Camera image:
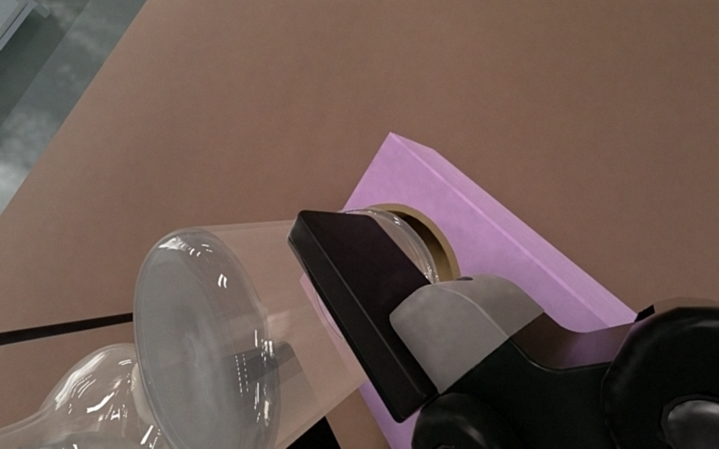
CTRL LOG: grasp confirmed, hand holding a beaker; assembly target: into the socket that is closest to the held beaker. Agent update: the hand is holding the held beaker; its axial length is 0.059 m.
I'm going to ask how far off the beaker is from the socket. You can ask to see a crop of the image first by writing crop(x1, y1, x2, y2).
crop(130, 9, 570, 449)
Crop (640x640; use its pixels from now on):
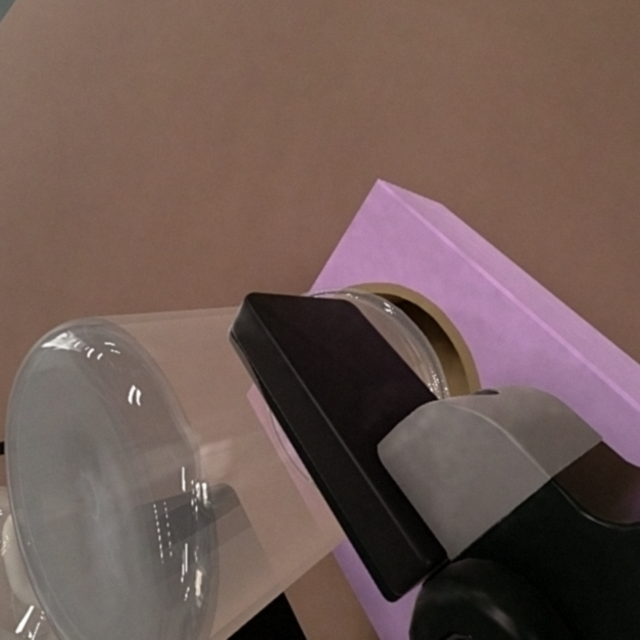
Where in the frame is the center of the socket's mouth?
[373, 394]
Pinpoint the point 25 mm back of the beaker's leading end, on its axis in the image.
[266, 426]
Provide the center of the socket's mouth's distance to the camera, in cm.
11.0 cm
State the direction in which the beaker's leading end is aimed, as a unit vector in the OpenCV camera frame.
[0.59, -0.07, 0.80]
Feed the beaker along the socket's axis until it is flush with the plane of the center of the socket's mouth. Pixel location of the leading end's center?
[375, 391]
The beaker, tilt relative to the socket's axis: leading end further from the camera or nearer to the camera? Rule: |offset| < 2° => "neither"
Further
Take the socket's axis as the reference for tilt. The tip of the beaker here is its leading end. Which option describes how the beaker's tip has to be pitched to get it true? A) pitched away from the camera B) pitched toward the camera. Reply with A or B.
B
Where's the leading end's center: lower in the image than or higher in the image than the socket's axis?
Higher
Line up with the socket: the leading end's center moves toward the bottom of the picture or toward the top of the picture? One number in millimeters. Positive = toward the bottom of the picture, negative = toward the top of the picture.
0.6
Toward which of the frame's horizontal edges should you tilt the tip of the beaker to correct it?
Toward the bottom edge
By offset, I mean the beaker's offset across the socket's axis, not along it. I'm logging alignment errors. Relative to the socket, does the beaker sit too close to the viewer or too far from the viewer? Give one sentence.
It sits too close to the viewer.
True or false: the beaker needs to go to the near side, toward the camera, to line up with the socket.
False
